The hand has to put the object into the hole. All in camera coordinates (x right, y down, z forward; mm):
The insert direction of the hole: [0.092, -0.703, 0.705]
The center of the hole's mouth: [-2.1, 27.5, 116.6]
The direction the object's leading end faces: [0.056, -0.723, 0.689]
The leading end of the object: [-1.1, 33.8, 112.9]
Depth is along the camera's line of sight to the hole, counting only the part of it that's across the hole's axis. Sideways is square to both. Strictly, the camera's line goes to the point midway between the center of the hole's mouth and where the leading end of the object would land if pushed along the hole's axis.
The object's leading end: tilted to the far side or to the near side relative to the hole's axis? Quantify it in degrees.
near side, 1 deg

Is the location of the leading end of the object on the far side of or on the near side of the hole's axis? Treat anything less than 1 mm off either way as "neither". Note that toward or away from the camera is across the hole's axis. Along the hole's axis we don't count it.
far side

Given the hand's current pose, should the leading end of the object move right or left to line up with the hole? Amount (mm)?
left, 1.8 mm

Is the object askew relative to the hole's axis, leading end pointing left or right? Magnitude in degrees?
left, 2 deg
